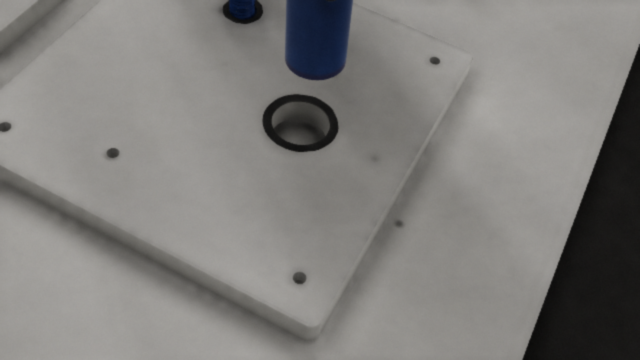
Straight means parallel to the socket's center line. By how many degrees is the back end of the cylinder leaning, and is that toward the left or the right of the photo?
4°, toward the left.
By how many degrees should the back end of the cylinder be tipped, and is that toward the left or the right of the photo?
4°, toward the right.
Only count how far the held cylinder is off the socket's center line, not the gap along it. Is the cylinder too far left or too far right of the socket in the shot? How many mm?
Right, 1.5 mm
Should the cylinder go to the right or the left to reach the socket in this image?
The left
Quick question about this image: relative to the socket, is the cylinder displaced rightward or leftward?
It's displaced rightward.
